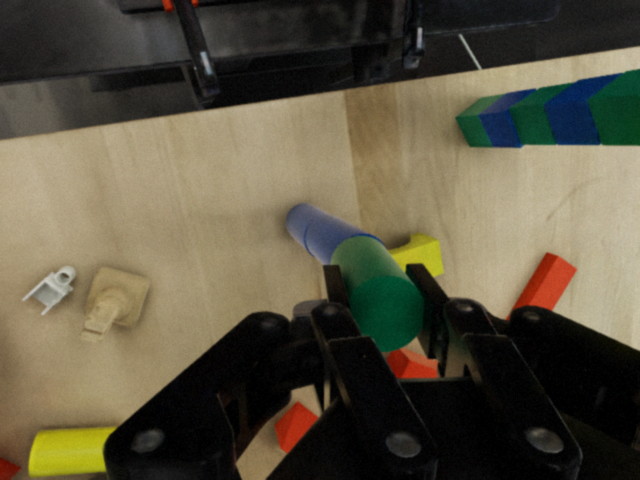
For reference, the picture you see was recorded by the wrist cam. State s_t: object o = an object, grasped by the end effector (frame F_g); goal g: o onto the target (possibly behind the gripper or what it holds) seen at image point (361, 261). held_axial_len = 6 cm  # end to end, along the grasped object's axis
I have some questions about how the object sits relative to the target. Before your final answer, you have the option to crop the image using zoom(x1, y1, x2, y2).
zoom(230, 130, 460, 360)
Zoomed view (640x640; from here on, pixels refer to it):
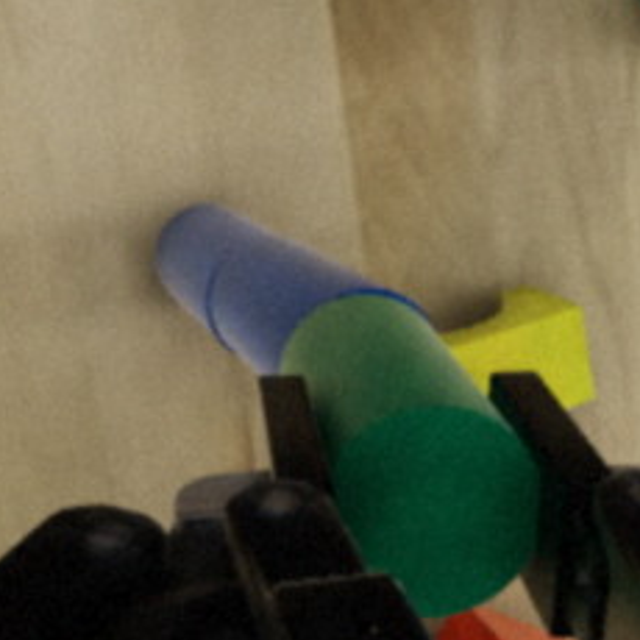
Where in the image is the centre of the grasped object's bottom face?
[361, 373]
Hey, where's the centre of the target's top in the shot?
[366, 367]
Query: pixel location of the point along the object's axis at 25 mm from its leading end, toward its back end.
[385, 422]
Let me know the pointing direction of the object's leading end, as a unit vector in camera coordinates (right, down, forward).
[-0.06, -0.25, 0.97]
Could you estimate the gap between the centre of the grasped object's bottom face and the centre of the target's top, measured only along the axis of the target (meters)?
0.0065 m
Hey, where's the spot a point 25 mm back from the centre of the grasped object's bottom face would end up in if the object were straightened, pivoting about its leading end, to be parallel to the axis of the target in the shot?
[421, 417]
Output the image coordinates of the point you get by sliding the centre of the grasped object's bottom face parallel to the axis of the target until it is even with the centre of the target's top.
[348, 364]
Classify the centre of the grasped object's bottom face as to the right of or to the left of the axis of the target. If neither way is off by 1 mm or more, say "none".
left
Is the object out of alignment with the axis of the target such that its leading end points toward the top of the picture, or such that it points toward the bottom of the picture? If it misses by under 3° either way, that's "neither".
neither
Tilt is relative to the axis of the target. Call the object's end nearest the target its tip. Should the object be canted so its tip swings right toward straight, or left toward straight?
Left
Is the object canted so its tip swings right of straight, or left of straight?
Right
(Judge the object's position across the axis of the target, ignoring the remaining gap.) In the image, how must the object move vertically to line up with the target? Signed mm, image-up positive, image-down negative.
-0.9 mm
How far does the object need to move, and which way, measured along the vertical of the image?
0.9 mm toward the bottom
